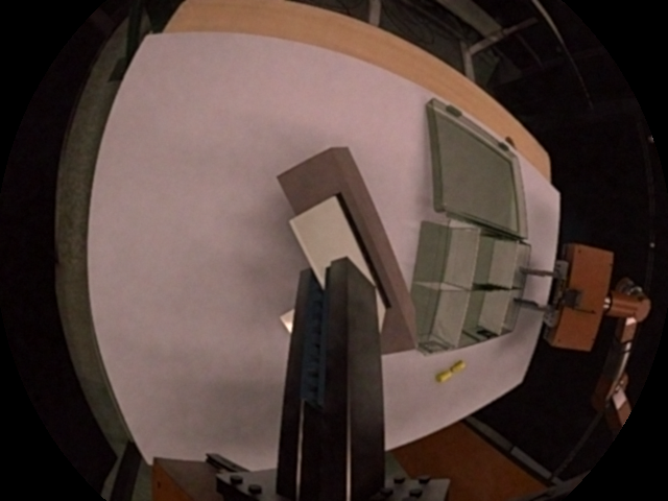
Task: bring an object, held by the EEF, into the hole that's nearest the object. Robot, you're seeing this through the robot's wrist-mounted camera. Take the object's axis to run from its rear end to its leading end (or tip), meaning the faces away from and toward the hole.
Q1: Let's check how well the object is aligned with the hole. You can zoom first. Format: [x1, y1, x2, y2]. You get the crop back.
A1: [220, 130, 470, 380]
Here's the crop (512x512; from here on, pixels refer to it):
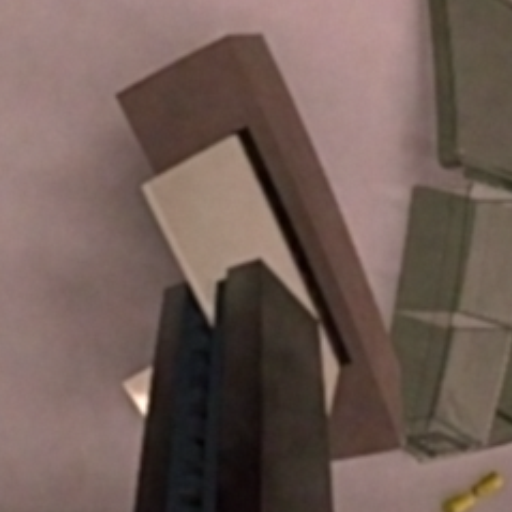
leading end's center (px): (291, 261)
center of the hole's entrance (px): (299, 259)
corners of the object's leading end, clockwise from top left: (231, 136), (235, 134), (338, 367), (334, 368)
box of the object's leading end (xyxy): [231, 134, 338, 368]
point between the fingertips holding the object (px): (245, 311)
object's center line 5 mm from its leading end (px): (286, 271)
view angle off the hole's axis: 27.7°
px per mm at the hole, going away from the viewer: 3.8
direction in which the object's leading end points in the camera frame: [0.30, -0.40, 0.87]
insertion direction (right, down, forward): [0.24, -0.42, 0.87]
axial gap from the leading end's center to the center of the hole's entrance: 3.3 mm
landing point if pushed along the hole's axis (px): (293, 255)
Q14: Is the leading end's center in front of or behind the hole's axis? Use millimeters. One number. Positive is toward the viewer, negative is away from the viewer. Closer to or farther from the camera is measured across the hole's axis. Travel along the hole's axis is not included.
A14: 0.6
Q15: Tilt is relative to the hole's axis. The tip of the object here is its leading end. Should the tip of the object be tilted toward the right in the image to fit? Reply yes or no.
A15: no
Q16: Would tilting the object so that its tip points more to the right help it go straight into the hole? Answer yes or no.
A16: no
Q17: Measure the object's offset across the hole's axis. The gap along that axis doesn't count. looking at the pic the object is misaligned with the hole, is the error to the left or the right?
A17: to the left
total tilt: 3.3°
